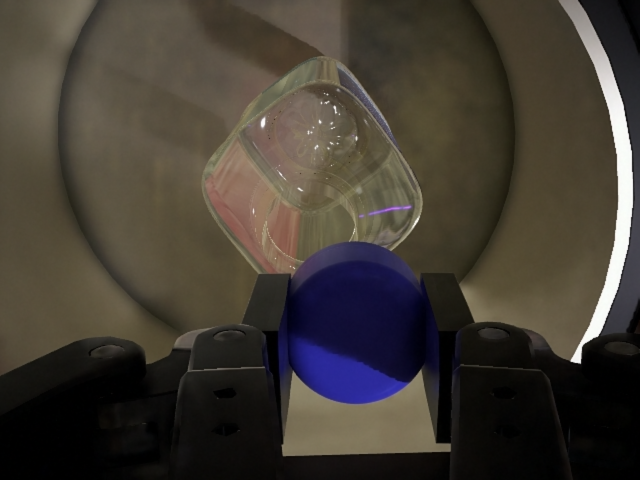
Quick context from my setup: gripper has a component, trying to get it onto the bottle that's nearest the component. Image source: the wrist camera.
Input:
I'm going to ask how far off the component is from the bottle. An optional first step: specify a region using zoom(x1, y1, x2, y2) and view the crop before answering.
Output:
zoom(170, 120, 500, 450)
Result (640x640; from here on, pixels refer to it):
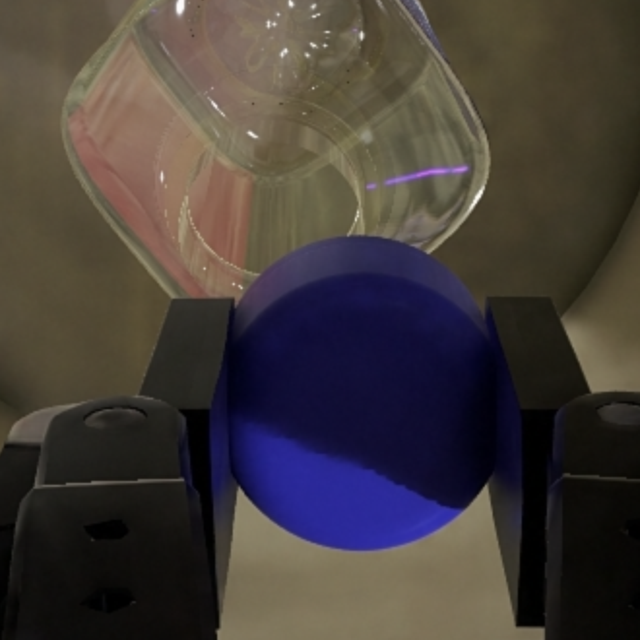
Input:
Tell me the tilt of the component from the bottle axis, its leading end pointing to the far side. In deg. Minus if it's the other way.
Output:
5
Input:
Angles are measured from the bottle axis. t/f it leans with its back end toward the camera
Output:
true
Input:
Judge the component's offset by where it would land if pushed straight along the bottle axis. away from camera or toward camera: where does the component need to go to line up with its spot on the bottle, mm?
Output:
toward camera, 5.4 mm
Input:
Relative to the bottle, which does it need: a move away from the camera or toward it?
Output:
toward
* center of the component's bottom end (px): (356, 366)
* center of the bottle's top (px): (271, 232)
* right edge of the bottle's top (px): (364, 230)
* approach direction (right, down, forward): [0.00, -0.30, 0.95]
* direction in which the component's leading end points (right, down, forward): [0.01, -0.22, 0.97]
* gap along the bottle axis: 34.5 mm
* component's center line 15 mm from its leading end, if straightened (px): (362, 421)
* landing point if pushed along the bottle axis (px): (347, 268)
